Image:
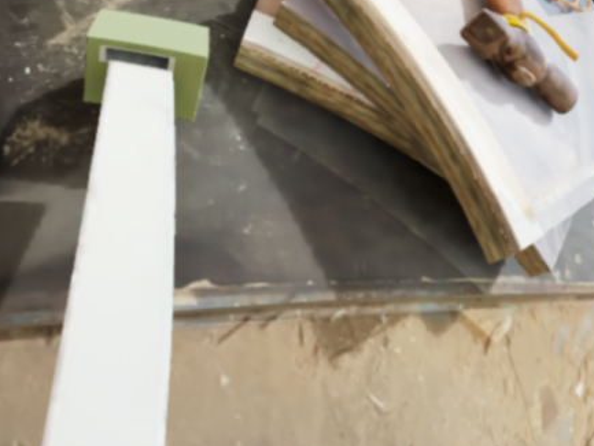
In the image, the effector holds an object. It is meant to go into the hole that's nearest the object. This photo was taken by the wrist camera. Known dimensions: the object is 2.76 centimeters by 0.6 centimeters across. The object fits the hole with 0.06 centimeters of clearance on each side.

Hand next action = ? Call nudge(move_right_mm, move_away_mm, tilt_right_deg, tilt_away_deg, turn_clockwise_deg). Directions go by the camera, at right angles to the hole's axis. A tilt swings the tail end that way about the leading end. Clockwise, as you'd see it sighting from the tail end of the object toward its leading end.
nudge(-2.8, 0.5, -5, 0, -3)
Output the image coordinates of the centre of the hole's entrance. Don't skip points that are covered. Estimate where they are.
[136, 58]
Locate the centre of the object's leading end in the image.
[140, 70]
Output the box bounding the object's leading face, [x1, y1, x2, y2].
[107, 59, 172, 82]
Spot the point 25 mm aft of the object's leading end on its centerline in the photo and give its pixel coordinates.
[138, 98]
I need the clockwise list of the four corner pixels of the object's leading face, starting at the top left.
[109, 59], [172, 71], [170, 82], [107, 71]
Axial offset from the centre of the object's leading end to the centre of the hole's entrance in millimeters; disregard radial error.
11.7 mm
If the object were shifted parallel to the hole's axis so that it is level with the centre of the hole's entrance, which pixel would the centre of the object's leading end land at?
[143, 59]
